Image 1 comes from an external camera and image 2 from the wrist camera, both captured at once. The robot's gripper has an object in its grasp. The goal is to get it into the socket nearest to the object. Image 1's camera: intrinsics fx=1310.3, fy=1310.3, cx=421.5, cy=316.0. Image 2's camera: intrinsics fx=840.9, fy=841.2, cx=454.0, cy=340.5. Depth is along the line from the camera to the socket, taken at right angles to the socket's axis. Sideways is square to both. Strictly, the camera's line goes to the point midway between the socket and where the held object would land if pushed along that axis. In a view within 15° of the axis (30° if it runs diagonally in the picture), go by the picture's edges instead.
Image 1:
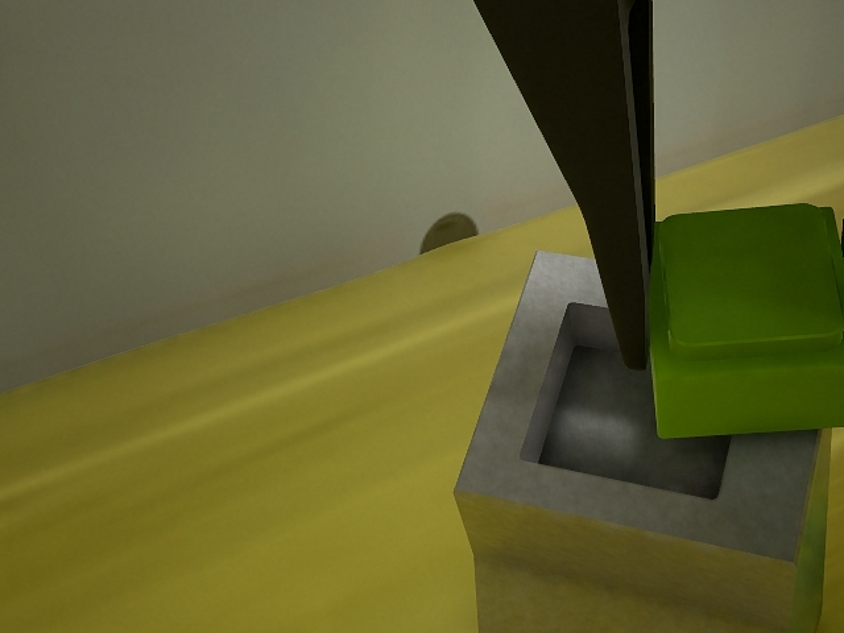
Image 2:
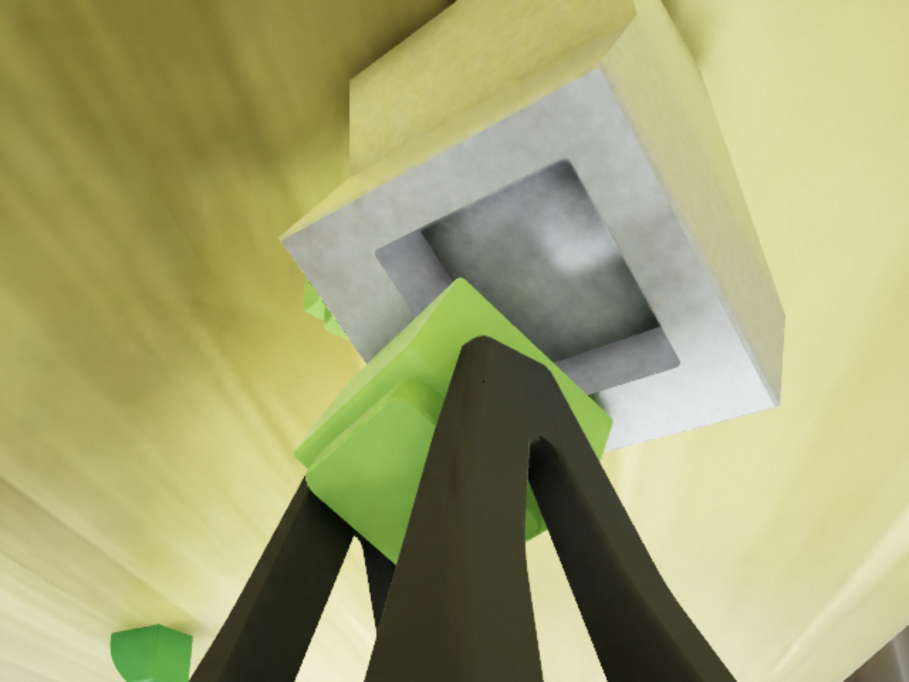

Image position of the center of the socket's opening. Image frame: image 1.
(638, 395)

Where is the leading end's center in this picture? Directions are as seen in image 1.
(743, 353)

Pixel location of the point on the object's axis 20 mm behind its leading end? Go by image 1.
(747, 285)

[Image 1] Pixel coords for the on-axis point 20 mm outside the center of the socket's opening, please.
(633, 330)

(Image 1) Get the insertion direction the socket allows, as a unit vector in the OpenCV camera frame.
[0.17, 0.57, 0.80]

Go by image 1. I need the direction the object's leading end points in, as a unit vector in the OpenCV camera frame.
[0.17, 0.57, 0.80]

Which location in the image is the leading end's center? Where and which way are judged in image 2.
(473, 401)

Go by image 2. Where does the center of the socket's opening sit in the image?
(522, 306)

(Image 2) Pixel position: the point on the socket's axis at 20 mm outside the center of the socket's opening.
(478, 384)

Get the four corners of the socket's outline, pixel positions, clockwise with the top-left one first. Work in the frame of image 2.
(372, 251), (567, 155), (682, 365), (487, 426)

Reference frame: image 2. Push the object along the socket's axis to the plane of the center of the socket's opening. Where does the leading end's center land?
(475, 398)

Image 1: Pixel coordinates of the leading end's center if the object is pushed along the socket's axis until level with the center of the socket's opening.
(743, 356)

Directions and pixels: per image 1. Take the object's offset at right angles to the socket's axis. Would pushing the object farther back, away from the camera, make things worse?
Yes

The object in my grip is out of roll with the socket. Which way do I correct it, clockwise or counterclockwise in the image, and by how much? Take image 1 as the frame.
Clockwise, by 17°.

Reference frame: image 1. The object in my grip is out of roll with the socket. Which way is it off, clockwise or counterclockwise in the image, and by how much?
Counterclockwise, by 17°.

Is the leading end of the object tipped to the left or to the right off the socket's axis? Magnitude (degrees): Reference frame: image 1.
0 deg

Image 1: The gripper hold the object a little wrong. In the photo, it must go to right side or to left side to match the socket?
Left side

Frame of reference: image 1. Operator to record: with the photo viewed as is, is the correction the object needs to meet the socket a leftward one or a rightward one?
Leftward

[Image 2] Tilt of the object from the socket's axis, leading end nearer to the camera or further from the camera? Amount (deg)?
0 deg

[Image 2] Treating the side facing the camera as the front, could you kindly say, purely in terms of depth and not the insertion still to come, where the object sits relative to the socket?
Behind it

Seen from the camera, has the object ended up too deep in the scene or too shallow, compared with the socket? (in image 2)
Too deep
